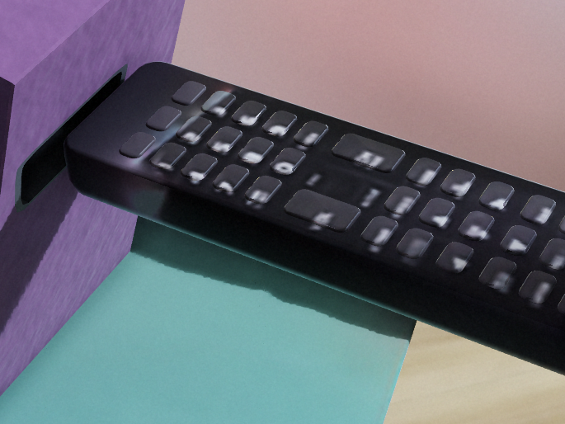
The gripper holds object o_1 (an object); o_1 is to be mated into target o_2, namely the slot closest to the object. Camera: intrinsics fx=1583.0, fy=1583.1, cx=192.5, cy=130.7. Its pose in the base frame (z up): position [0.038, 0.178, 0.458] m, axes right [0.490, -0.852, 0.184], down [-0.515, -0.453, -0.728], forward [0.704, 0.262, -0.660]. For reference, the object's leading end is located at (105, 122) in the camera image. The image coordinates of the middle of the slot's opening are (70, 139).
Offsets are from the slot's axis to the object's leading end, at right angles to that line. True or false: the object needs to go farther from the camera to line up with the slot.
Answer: False
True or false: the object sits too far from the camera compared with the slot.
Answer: True
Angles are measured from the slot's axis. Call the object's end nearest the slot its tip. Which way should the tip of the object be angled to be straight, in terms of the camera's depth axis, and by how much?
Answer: Toward the camera, 10°
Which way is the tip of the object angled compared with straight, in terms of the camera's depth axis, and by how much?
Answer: Away from the camera, 10°
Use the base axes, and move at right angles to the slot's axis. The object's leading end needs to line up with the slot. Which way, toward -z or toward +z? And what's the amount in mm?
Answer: 1.1 mm -z
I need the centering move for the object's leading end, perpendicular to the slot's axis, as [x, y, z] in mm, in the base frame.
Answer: [-10.7, 0.0, -1.1]
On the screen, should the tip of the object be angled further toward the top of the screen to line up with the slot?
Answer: Yes
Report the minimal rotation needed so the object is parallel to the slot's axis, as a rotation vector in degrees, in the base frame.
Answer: [12, 0, 1]
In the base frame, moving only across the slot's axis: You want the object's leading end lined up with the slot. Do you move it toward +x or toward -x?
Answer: -x
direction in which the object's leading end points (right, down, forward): [-0.86, -0.30, 0.41]
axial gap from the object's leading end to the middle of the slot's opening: 3.8 mm
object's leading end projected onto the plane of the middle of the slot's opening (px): (93, 116)
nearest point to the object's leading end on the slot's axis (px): (82, 146)
